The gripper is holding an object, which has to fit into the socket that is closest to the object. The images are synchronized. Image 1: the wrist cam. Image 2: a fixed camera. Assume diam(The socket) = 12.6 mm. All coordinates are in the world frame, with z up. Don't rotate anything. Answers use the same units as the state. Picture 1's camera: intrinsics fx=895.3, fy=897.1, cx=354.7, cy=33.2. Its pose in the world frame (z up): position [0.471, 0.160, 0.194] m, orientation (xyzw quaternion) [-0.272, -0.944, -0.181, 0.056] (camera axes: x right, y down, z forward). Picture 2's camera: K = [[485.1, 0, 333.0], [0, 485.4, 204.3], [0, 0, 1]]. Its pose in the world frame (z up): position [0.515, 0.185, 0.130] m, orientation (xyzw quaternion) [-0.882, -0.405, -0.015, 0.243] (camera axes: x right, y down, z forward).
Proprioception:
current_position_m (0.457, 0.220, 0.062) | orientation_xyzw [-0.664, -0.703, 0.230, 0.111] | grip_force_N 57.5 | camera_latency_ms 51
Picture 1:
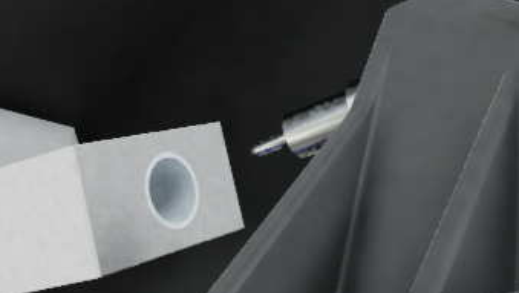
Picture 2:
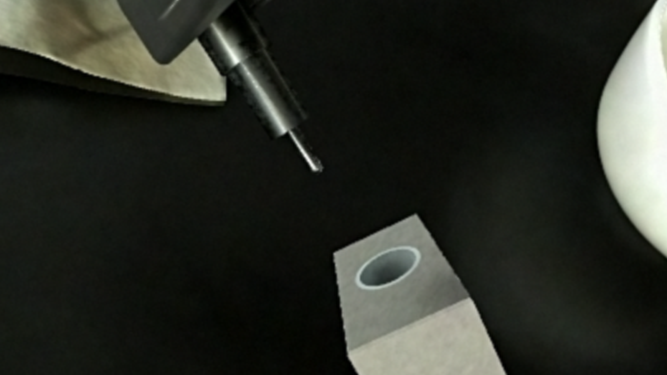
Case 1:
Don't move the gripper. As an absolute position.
(0.457, 0.220, 0.062)
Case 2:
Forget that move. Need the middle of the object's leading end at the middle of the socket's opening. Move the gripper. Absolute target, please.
(0.477, 0.227, 0.043)
